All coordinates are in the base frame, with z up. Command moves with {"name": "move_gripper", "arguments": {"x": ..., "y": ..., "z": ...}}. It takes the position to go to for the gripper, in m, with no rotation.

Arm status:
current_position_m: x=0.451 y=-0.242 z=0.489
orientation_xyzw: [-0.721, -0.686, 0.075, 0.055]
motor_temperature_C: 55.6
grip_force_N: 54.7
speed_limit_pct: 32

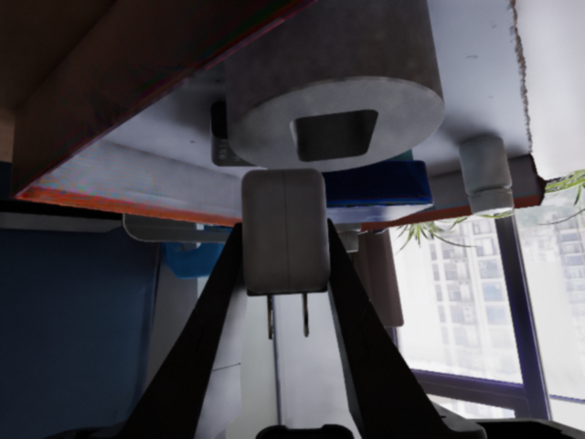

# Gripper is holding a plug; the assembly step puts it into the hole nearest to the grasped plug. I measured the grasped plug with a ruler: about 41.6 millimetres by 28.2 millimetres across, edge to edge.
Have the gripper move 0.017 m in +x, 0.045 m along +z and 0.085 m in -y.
{"name": "move_gripper", "arguments": {"x": 0.468, "y": -0.327, "z": 0.534}}
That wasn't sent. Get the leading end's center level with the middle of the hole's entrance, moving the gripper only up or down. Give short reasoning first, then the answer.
Now at x=0.451 y=-0.242 z=0.489
Move by x=0.000 y=0.000 z=-0.015
x: 0.451 + 0.000 = 0.451
y: -0.242 + 0.000 = -0.242
z: 0.489 - 0.015 = 0.474
=> {"name": "move_gripper", "arguments": {"x": 0.451, "y": -0.242, "z": 0.474}}
